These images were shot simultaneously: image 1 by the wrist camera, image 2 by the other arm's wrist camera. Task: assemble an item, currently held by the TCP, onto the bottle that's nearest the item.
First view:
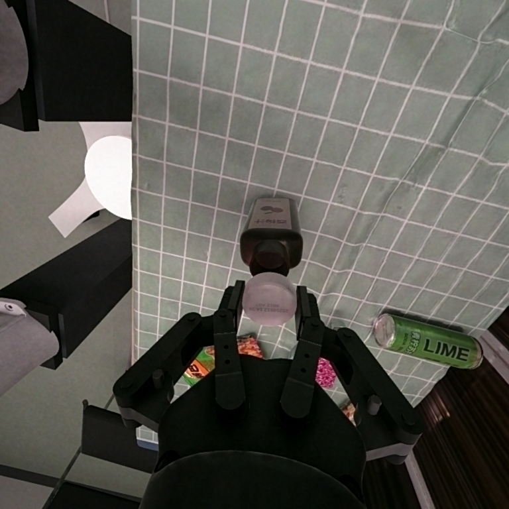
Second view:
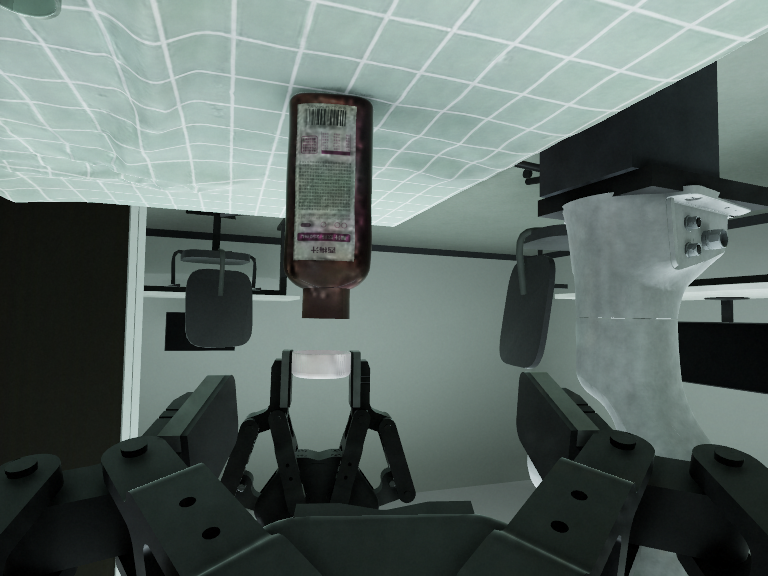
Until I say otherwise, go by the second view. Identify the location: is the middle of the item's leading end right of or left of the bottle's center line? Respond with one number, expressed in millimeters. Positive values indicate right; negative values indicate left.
-2.3

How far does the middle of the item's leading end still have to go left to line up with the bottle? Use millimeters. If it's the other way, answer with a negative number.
-2.3

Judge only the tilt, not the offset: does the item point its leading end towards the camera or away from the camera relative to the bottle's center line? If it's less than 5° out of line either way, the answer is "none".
none

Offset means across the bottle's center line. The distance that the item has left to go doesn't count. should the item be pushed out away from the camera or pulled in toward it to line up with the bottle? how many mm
pushed out away from the camera, 10.0 mm

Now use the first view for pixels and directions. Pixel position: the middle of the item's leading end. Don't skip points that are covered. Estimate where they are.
(269, 294)

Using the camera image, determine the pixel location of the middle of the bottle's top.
(269, 268)

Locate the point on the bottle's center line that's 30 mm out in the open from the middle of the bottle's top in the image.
(267, 288)

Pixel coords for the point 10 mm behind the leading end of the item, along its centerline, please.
(269, 302)

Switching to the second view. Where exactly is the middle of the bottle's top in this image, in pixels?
(325, 318)

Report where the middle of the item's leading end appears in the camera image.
(321, 351)

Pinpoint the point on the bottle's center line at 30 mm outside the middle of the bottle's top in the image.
(324, 360)

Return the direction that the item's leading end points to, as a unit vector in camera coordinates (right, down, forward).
[0.02, -1.00, 0.06]

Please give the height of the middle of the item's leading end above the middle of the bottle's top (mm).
23.4

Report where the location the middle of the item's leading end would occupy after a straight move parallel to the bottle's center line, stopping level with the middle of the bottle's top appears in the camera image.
(322, 318)

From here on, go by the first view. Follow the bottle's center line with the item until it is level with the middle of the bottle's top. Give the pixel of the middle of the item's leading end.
(271, 277)
